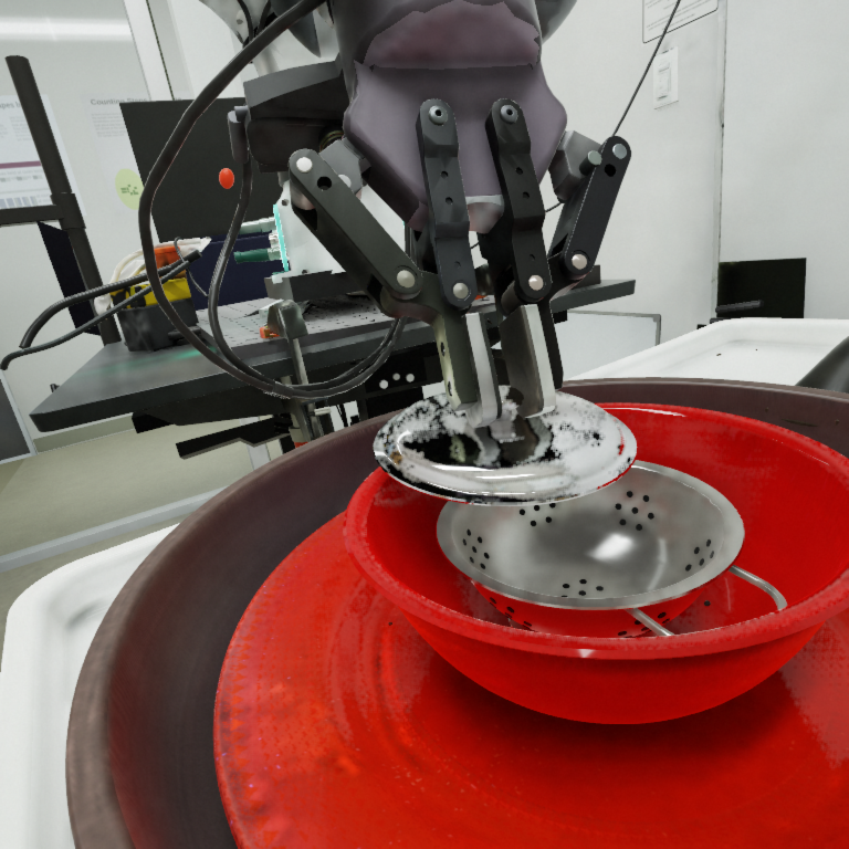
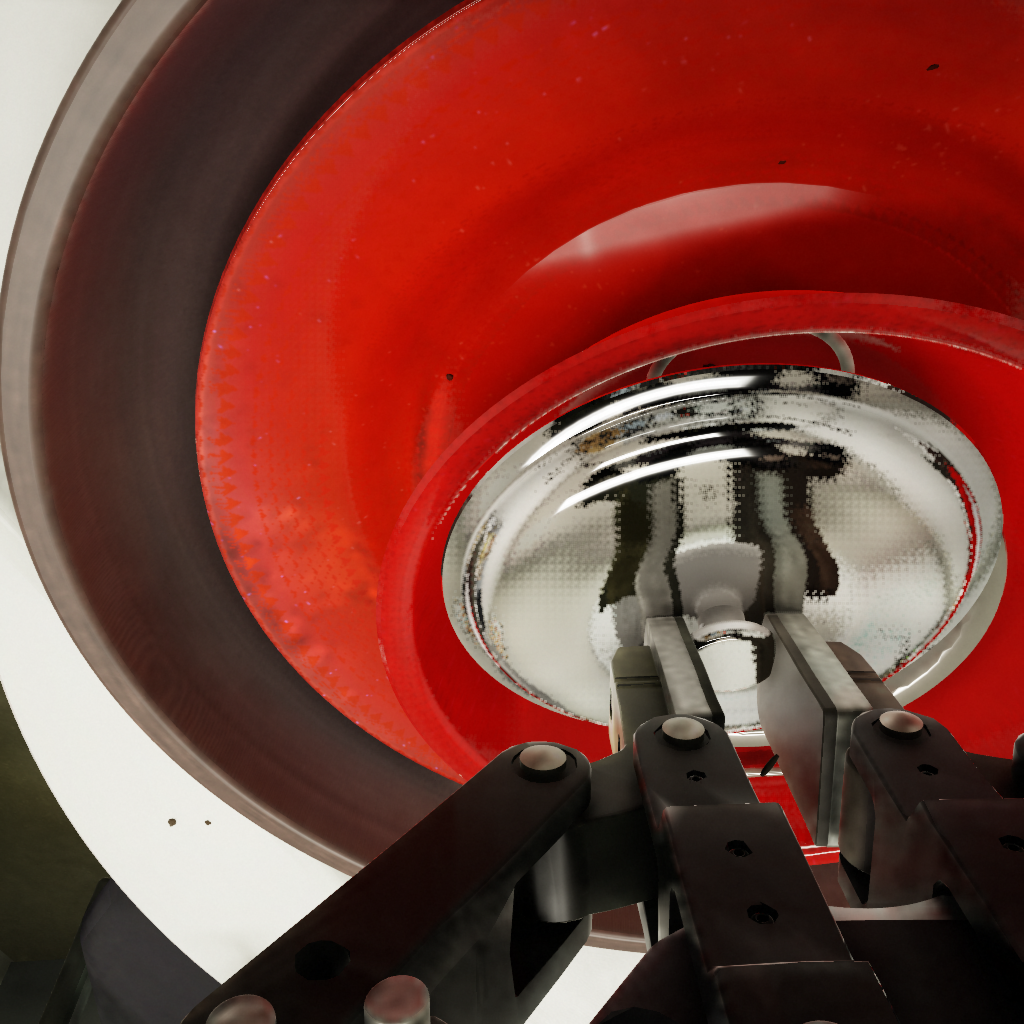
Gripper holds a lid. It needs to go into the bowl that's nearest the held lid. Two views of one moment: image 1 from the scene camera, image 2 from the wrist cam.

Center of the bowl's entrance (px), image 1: [579, 478]
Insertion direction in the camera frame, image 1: [0.15, 0.94, 0.32]
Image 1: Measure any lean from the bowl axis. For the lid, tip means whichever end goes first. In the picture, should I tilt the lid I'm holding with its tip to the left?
No
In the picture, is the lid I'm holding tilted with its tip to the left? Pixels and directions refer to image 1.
Yes
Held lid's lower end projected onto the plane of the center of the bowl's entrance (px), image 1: [503, 459]
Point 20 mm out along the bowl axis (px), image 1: [576, 423]
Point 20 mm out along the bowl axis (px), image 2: [786, 737]
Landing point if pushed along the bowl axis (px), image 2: [708, 548]
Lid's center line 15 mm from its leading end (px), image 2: [726, 649]
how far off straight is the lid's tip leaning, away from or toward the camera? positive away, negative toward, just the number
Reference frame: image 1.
+4°
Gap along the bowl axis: 8.8 mm
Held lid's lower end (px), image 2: [713, 580]
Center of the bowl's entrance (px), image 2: [771, 657]
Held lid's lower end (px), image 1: [500, 438]
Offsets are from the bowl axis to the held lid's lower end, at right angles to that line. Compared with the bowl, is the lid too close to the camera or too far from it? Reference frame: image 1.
Too far
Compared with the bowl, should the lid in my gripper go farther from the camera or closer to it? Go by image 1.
It should go closer to the camera.
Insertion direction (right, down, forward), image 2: [0.06, -0.64, 0.76]
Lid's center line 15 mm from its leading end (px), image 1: [500, 401]
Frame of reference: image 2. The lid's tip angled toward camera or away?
toward
